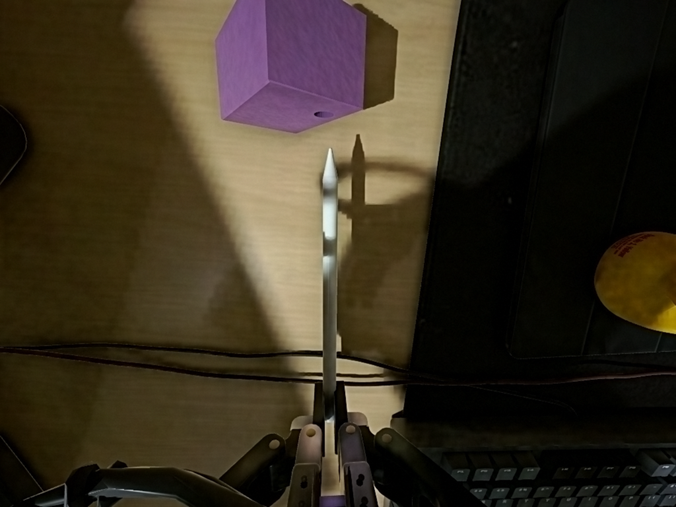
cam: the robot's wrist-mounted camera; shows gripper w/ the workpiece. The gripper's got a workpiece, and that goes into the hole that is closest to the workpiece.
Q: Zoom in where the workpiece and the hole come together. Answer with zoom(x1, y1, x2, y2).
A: zoom(250, 80, 380, 210)
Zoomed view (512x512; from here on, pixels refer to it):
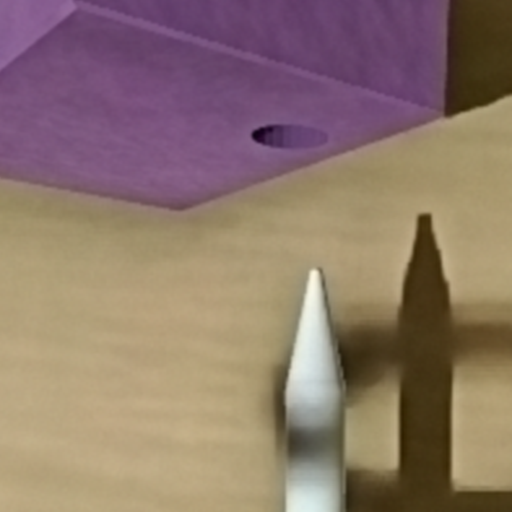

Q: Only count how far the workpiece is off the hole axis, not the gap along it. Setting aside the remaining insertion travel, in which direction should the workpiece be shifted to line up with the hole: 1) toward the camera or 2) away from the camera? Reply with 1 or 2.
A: 1

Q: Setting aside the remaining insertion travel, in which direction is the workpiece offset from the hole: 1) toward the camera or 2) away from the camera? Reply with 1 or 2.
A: 2

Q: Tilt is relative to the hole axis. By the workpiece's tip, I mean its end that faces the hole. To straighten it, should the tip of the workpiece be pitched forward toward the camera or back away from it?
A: The tip should be pitched forward toward the camera.

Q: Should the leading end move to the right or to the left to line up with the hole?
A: left

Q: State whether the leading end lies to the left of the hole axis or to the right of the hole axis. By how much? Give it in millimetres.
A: right, 4 mm
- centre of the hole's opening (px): [290, 137]
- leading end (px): [316, 268]
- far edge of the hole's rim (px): [290, 149]
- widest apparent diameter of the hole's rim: 79 px
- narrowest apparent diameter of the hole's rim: 24 px
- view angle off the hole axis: 74.2 degrees
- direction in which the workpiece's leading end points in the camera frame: [0.01, -0.99, -0.17]
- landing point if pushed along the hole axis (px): [317, 150]
